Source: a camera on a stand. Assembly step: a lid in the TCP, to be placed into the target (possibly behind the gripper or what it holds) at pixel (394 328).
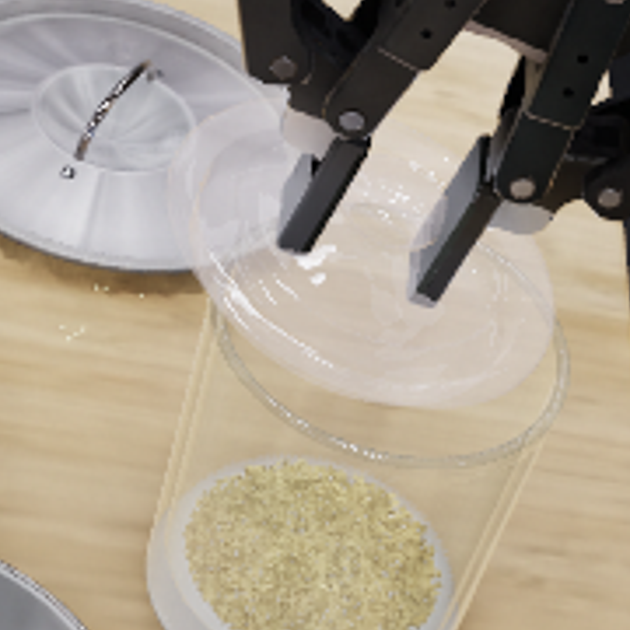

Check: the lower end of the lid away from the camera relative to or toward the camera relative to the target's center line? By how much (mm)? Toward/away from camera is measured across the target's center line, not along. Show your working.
Leading end at (347, 282), target at (394, 328)
Gap along the axis ≈ 17.8 mm
Pushed straight in, it lands at (329, 336)
Its miss has a component of 29.1 px toward the camera
Scale that way ≈ 2.91 px/mm
Offset = 29.1 / 2.91 = 10.0 mm
Final answer: Toward, 10.0 mm
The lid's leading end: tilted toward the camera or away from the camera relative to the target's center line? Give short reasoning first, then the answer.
Leading end at (347, 282)
30 mm back along its center line: (400, 191)
If it were straight, that would be at (379, 185)
The difference has a component of 3.5 px away from the camera
At about 2.9 px/mm, that's 3.5 / 2.9 = 1.2 mm
Its back end leans asin(1.2 / 30) = 2° that way, so its leading end points toward the camera
Final answer: Toward
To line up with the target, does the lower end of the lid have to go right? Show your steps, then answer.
Leading end at (347, 282), target at (394, 328)
Gap along the axis ≈ 17.8 mm
Pushed straight in, it lands at (329, 336)
Its miss has a component of 59.7 px left
Scale that way ≈ 4.35 px/mm
Offset = 59.7 / 4.35 = 13.7 mm
Final answer: Yes
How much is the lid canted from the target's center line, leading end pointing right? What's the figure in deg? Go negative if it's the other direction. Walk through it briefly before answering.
Leading end at (347, 282)
30 mm back along its center line: (400, 191)
If it were straight, that would be at (379, 185)
The difference has a component of 21.8 px right
At about 4.61 px/mm, that's 21.8 / 4.61 = 4.7 mm
Its back end leans asin(4.7 / 30) = 9° that way, so its leading end points left
Final answer: -9
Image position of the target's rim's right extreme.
(558, 384)
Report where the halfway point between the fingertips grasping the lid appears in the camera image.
(359, 252)
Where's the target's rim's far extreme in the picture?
(429, 223)
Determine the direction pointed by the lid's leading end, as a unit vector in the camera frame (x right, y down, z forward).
[-0.49, 0.63, 0.60]
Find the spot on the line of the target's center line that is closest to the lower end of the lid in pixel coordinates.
(413, 274)
